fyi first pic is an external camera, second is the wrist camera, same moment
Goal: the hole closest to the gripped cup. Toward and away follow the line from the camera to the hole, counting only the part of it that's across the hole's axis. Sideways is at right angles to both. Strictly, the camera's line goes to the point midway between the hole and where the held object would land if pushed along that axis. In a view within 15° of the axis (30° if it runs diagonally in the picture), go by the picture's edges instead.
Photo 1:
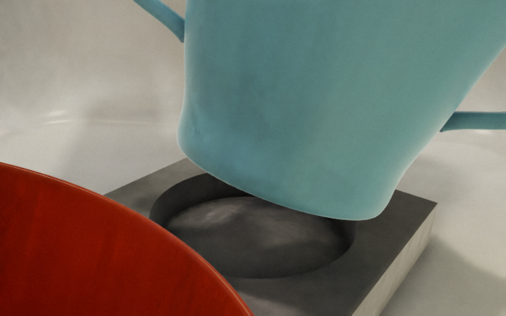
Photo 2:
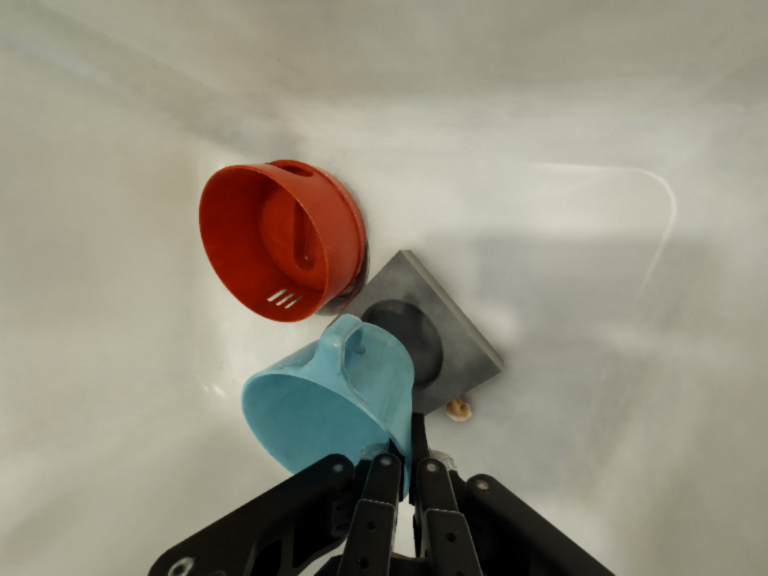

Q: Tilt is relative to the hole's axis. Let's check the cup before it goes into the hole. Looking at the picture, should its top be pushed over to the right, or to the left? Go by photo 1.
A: Left
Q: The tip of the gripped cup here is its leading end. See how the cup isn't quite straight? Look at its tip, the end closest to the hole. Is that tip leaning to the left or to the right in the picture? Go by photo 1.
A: Left
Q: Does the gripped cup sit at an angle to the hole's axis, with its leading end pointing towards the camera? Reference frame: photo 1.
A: Yes
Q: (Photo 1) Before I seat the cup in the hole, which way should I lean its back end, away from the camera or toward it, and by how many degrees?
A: Toward the camera, by 12 degrees.
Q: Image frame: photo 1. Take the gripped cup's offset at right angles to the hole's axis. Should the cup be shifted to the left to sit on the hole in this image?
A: Yes
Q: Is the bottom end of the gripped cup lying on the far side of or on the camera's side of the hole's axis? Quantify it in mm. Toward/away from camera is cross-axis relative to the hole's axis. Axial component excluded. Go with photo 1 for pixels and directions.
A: 9.8 mm to the camera's side
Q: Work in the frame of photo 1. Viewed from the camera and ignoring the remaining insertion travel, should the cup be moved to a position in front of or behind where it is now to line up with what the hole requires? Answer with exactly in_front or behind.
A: behind
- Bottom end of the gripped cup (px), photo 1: x=277, y=176
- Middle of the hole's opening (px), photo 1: x=253, y=212
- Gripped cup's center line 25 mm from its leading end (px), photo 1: x=303, y=102
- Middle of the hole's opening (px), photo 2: x=395, y=347
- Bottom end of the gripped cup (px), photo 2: x=368, y=359
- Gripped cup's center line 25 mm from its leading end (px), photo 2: x=353, y=386
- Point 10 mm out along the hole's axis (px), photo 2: x=389, y=351
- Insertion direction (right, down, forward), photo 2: [0.49, -0.13, 0.86]
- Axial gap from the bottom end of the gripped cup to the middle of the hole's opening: 20.1 mm
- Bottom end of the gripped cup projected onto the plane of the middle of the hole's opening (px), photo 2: x=382, y=350
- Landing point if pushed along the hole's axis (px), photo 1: x=273, y=228
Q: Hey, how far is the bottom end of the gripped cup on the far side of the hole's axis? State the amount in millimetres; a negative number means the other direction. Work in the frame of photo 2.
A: +11.6
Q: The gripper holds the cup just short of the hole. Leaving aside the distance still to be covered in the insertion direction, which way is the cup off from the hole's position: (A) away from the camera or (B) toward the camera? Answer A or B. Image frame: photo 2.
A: A
